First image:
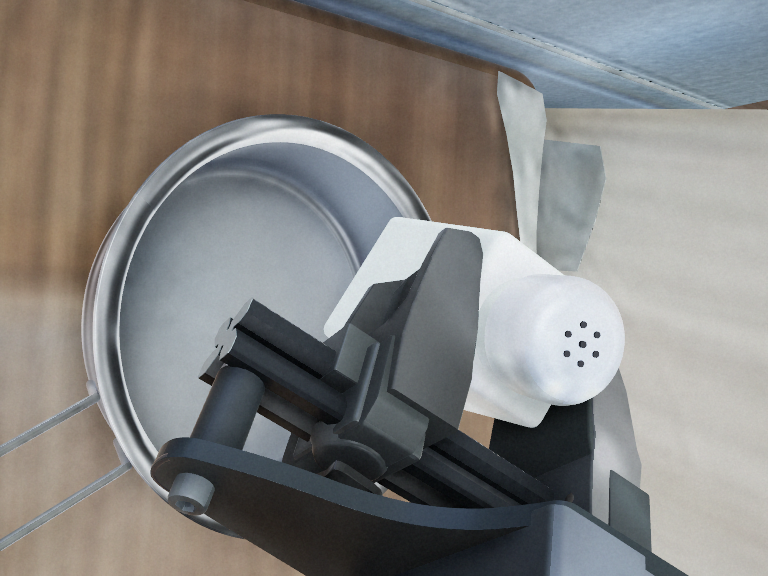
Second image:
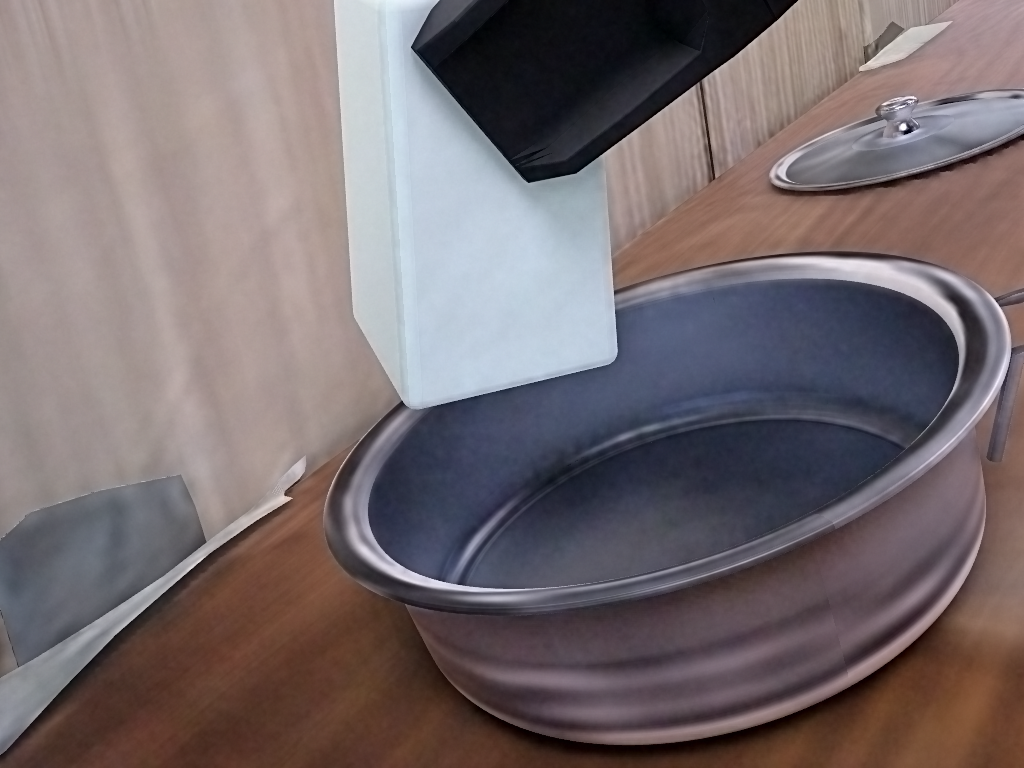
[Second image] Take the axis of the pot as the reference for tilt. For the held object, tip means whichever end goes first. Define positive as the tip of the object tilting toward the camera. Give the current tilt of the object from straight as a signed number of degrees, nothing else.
-10
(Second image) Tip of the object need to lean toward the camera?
Yes
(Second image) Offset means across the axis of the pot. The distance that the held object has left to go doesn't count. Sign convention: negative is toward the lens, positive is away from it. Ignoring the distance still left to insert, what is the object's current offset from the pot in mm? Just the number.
13.5
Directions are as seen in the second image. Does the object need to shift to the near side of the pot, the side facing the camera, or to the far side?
near
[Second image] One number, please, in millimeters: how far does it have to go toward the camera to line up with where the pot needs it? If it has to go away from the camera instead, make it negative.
+13.5 mm
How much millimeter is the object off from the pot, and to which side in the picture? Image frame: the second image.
20.2 mm to the left
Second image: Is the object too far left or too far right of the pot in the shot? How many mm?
Left, 20.2 mm
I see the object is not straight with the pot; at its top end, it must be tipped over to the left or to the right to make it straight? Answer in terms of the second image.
It must be tipped to the left.
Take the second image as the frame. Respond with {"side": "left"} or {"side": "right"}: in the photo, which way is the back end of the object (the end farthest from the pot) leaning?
{"side": "right"}
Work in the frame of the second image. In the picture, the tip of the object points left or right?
left
